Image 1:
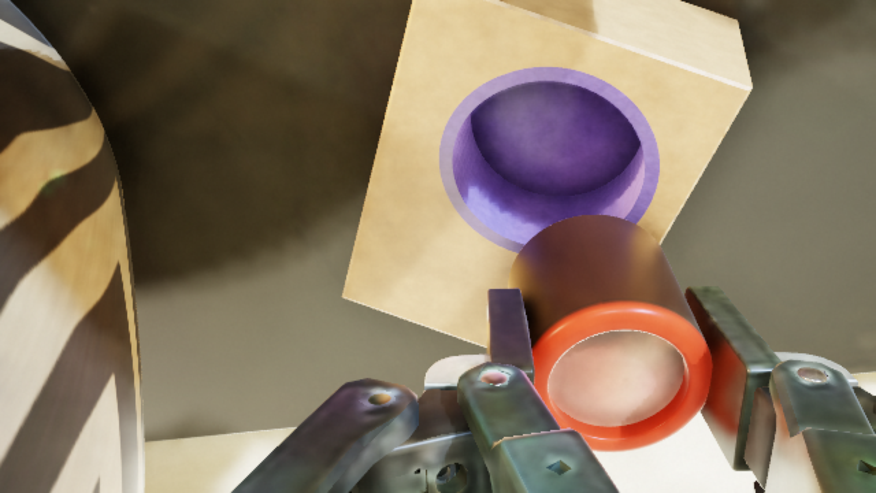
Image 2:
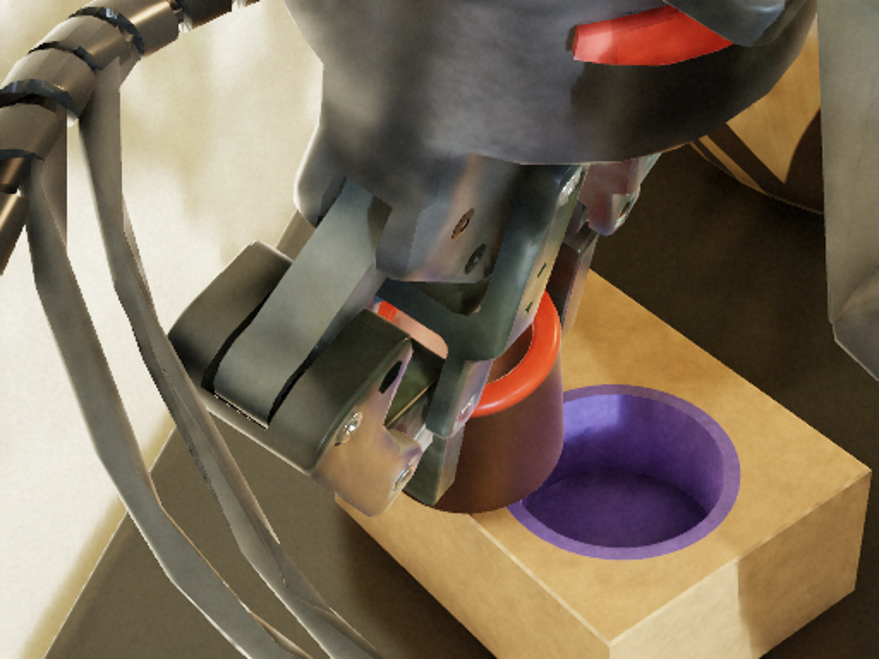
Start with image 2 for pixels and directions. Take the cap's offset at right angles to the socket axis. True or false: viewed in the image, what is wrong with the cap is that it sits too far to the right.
False
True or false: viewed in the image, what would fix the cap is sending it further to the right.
True
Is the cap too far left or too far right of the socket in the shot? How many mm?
Left, 30 mm
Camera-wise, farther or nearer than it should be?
Farther
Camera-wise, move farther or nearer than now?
Nearer
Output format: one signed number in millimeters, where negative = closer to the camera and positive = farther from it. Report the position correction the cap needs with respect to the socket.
-6
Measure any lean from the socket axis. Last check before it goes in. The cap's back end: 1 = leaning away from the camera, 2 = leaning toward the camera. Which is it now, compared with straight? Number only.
2
